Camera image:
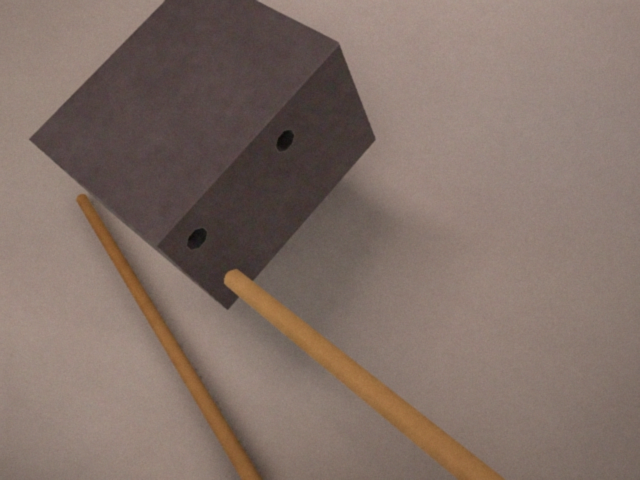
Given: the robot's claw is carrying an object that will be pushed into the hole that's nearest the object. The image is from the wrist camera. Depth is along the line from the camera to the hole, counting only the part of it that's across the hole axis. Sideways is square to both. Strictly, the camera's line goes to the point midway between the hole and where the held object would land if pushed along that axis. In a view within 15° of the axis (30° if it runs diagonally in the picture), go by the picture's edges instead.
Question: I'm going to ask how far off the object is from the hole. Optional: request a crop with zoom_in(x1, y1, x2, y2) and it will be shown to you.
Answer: zoom_in(130, 170, 330, 370)
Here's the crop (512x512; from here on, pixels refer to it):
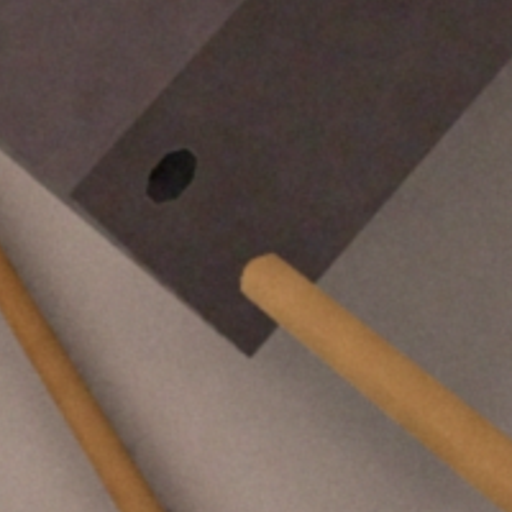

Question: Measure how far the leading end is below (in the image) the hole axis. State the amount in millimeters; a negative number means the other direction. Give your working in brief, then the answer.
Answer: Leading end at (253, 269), hole at (171, 176)
Gap along the axis ≈ 13.4 mm
Pushed straight in, it lands at (161, 195)
Its miss has a component of 21.3 px down in the image
Scale that way ≈ 10.59 px/mm
Offset = 21.3 / 10.59 = 2.0 mm
Answer: +2.0

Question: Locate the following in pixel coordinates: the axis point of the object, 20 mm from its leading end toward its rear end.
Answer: (406, 393)

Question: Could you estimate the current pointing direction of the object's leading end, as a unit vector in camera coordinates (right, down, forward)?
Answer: [-0.72, -0.51, 0.47]

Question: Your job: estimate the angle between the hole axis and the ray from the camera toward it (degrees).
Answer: 53

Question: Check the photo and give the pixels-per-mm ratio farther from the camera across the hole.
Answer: 6.4

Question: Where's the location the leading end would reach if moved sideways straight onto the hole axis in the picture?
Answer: (264, 250)
